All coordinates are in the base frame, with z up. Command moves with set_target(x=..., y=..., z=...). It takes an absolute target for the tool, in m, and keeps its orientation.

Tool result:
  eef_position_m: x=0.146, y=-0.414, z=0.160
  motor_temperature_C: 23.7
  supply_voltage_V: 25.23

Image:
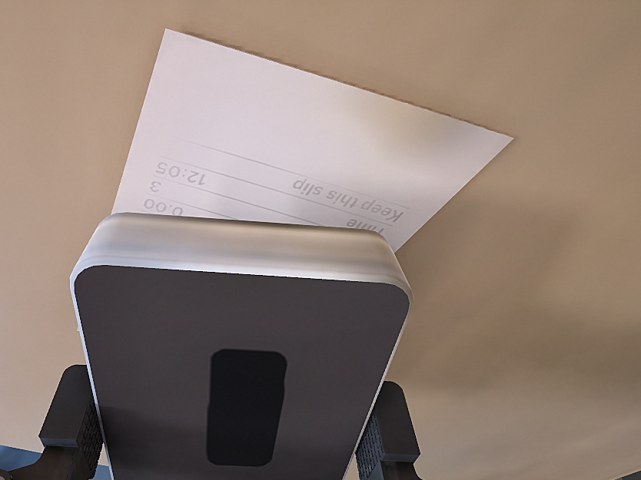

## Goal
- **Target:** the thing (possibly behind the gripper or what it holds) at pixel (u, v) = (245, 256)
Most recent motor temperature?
23.7 C

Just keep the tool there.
set_target(x=0.146, y=-0.414, z=0.160)

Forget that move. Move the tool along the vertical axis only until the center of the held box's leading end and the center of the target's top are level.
set_target(x=0.146, y=-0.414, z=0.121)
